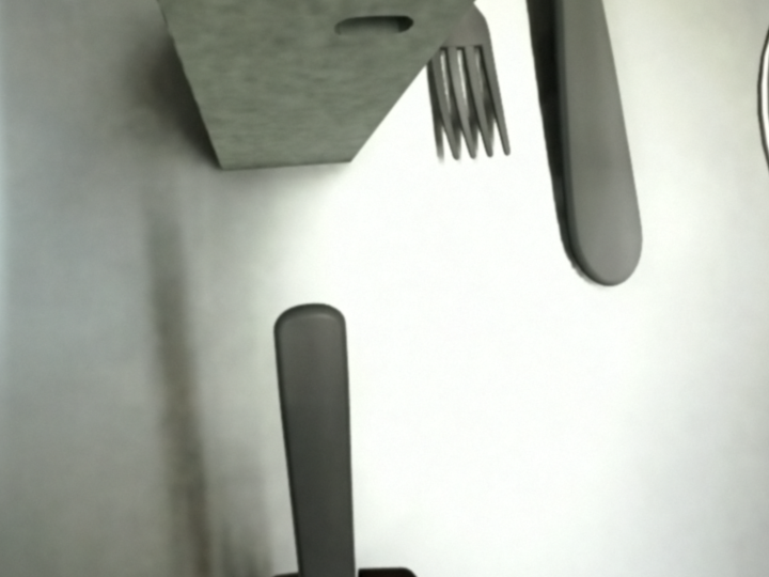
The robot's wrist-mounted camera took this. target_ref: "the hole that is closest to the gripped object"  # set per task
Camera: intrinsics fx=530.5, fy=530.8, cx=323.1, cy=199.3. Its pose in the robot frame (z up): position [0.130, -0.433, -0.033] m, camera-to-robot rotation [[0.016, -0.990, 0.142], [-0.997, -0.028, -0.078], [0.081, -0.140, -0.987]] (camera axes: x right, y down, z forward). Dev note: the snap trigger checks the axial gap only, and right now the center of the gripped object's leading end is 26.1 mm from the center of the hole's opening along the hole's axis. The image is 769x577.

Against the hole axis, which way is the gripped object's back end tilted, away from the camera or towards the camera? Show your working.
If it were straight, the gripped object would be seen about 93° from end-on
It's seen about 111° from end-on
Its back end leans 111 - 93 = 18° away from the camera, so its leading end points towards the camera
Final answer: Away

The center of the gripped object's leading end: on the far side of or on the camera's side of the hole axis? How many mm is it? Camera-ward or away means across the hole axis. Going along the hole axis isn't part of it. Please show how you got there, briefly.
Leading end at [308, 305], hole at [373, 25]
Gap along the axis ≈ 26.1 mm
Pushed straight in, it lands at [285, 47]
Its miss has a component of 11.0 px away from the camera
Scale that way ≈ 4.34 px/mm
Offset = 11.0 / 4.34 = 2.5 mm
Final answer: 2.5 mm to the far side

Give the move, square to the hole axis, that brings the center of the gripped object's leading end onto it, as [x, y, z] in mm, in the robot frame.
[1.0, -8.5, 3.7]

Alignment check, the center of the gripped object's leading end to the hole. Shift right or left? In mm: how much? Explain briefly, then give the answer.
Leading end at [308, 305], hole at [373, 25]
Gap along the axis ≈ 26.1 mm
Pushed straight in, it lands at [285, 47]
Its miss has a component of 89.9 px left
Scale that way ≈ 10.01 px/mm
Offset = 89.9 / 10.01 = 9.0 mm
Final answer: 9.0 mm right

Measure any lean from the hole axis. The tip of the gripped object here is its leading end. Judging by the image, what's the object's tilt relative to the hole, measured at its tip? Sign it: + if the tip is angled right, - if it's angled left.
3°

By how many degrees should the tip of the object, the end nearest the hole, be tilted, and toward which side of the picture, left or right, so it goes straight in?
3° to the left

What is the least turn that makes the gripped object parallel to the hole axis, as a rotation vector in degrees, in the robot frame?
[-2, 17, 0]

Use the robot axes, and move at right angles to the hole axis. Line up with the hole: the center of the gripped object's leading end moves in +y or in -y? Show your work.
Move right ≈ 9.0 mm, along [0.11, -0.98, 0.13]
Move away from the camera ≈ -2.5 mm, along [0.01, -0.13, -0.99]
y: 9.0 × -0.98 + -2.5 × -0.13 = -8.5 mm
Final answer: -y
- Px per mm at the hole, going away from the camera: 4.7
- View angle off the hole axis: 65°
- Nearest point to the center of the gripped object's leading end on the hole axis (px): [404, 297]
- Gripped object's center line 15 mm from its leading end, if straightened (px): [323, 469]
